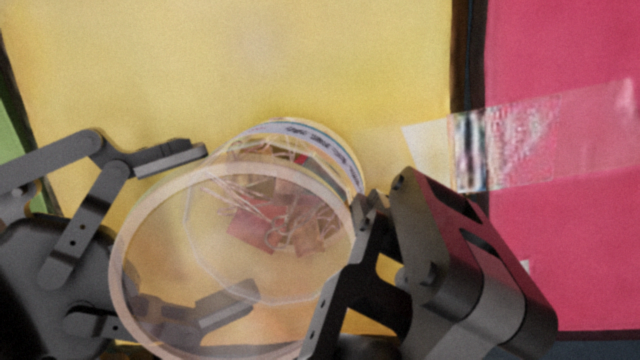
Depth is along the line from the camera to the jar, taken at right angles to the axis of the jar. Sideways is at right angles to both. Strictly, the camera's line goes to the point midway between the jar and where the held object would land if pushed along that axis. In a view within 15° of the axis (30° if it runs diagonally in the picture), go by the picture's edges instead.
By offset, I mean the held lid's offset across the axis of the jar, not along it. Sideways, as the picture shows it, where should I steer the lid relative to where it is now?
Further right
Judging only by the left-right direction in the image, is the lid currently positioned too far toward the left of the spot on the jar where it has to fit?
Yes
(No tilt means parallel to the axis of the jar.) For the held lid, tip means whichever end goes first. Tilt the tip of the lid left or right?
Right
